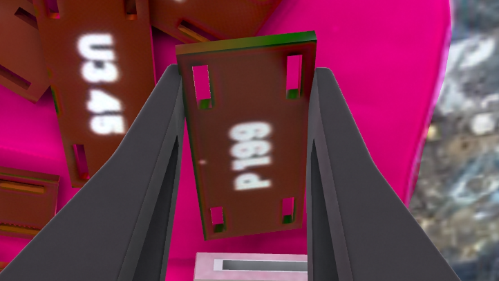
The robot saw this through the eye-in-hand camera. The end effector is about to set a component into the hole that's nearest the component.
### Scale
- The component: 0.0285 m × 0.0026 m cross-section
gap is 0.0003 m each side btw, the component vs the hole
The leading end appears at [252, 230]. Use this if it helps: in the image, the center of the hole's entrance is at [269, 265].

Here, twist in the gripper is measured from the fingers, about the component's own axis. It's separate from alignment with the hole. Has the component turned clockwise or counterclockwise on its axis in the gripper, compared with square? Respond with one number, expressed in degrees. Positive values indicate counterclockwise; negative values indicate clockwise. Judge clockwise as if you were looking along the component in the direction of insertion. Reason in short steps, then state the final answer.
Across its leading end, its midline runs from [203, 236] to [301, 224]
Square in the fingers, that would run from [203, 229] to [301, 231]
So it's rolled about 10° counterclockwise
Final answer: 10
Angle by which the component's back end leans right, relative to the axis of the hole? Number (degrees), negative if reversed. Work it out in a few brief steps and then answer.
Leading end at [252, 230]
50 mm back along its center line: [249, 129]
If it were straight, that would be at [248, 118]
The difference has a component of 0.9 px right
At about 4.23 px/mm, that's 0.9 / 4.23 = 0.2 mm
Its back end leans asin(0.2 / 50) = 0° that way
Final answer: 0
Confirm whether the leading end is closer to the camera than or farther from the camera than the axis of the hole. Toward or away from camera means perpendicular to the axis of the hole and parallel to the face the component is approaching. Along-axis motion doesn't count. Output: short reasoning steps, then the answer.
Leading end at [252, 230], hole at [269, 265]
Gap along the axis ≈ 18.0 mm
Pushed straight in, it lands at [254, 261]
Its miss has a component of 5.1 px farther from the camera
Scale that way ≈ 2.92 px/mm
Offset = 5.1 / 2.92 = 1.7 mm
Final answer: farther
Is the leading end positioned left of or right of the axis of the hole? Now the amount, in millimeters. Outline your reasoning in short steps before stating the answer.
Leading end at [252, 230], hole at [269, 265]
Gap along the axis ≈ 18.0 mm
Pushed straight in, it lands at [254, 261]
Its miss has a component of 15.6 px left
Scale that way ≈ 3.24 px/mm
Offset = 15.6 / 3.24 = 4.8 mm
Final answer: 4.8 mm left
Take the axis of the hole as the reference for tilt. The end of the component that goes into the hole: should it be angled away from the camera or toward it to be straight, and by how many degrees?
Toward the camera, 4°
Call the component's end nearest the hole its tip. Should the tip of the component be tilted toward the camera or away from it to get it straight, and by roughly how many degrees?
Toward the camera, 4°
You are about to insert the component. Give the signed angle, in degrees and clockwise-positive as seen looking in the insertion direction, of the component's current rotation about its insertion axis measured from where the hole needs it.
-10°
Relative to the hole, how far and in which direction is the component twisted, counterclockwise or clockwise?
It's twisted 10° counterclockwise.
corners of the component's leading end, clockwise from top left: [203, 232], [300, 220], [301, 228], [204, 240]
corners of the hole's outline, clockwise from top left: [222, 260], [317, 262], [317, 271], [222, 269]
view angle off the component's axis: 28°
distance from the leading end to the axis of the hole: 5.1 mm
